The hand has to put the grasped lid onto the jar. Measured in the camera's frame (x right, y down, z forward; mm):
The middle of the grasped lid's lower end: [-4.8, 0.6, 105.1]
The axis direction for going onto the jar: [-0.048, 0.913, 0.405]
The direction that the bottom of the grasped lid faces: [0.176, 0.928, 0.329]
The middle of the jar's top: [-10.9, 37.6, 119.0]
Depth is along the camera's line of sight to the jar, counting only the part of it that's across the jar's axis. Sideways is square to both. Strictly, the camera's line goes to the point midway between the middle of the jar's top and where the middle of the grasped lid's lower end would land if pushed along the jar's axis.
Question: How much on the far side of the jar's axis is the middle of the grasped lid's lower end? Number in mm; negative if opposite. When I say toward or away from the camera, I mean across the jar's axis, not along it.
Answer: 2.2
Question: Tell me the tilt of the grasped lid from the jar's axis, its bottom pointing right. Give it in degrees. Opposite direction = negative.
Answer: 13
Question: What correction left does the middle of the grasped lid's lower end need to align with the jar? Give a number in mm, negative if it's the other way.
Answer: 4.3
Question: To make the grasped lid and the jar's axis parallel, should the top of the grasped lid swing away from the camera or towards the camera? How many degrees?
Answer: towards, 5 degrees
